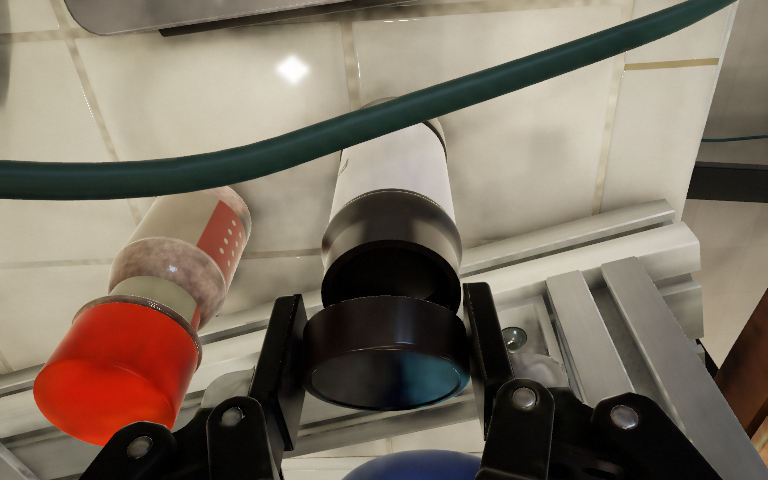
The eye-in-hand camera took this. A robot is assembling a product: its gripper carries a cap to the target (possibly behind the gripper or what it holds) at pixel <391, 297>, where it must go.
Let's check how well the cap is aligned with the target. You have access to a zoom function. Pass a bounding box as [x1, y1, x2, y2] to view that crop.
[260, 210, 530, 480]
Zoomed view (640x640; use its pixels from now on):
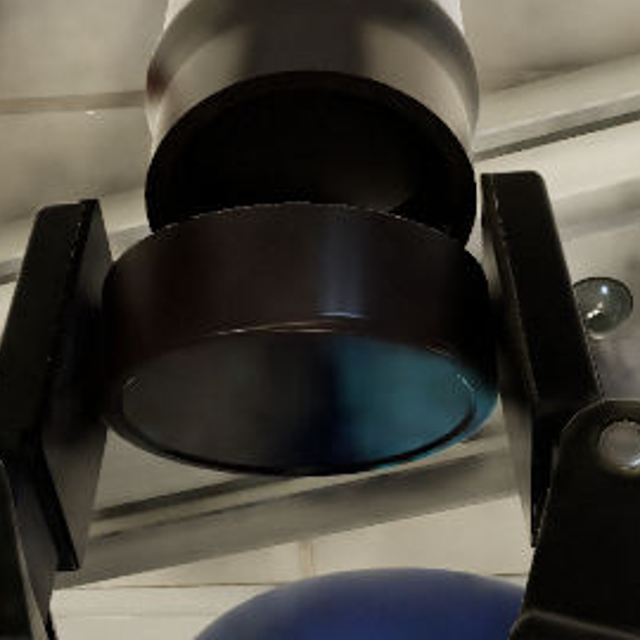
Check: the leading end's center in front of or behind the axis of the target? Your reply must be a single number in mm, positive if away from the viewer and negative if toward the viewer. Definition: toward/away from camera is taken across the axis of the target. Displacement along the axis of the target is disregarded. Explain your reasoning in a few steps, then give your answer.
Leading end at x=295, y=298, target at x=310, y=207
Gap along the axis ≈ 9.3 mm
Pushed straight on, it lands at x=296, y=244
Its miss has a component of 37.2 px away from the viewer
Scale that way ≈ 6.22 px/mm
Offset = 37.2 / 6.22 = 6.0 mm
Answer: 6.0
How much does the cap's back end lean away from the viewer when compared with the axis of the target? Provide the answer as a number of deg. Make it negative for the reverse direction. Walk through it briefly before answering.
If it were straight, the cap would be seen about 44° from end-on
It's seen about 64° from end-on
Its back end leans 64 - 44 = 20° away from the viewer, so its leading end points toward the viewer
Answer: 20
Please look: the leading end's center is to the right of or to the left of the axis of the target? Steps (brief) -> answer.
Leading end at x=295, y=298, target at x=310, y=207
Gap along the axis ≈ 9.3 mm
Pushed straight on, it lands at x=296, y=244
Its miss has a component of 13.9 px to the left
Scale that way ≈ 8.21 px/mm
Offset = 13.9 / 8.21 = 1.7 mm
Answer: Left
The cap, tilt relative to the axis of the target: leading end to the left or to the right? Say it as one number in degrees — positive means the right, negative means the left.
-1
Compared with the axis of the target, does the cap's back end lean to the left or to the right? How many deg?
1° right
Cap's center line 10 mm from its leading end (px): x=296, y=379
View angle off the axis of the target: 40°
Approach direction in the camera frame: [0.01, -0.57, 0.82]
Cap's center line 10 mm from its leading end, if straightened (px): x=294, y=362
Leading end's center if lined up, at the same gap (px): x=310, y=260
